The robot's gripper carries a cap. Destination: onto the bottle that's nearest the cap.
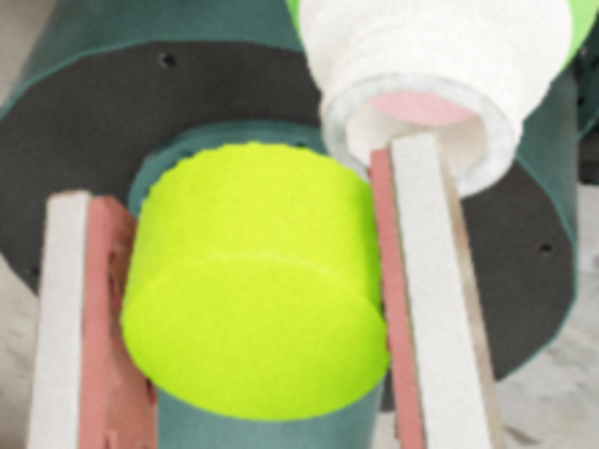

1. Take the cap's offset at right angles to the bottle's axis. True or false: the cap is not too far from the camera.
False
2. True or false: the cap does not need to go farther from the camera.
True
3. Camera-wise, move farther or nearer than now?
Nearer
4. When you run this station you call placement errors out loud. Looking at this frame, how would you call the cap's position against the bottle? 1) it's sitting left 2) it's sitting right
1
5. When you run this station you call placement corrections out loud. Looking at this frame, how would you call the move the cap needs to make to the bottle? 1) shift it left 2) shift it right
2
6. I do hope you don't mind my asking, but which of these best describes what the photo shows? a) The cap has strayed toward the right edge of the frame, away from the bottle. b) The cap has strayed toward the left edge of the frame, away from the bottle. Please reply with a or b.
b
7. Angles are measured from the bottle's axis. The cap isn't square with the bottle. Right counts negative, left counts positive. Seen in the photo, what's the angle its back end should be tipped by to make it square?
7°
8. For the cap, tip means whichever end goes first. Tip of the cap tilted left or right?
Left
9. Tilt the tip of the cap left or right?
Right
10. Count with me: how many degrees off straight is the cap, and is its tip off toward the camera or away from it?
7 degrees, away from the camera.
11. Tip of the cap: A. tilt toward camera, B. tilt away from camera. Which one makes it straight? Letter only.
A
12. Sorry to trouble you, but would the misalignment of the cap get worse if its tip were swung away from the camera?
Yes
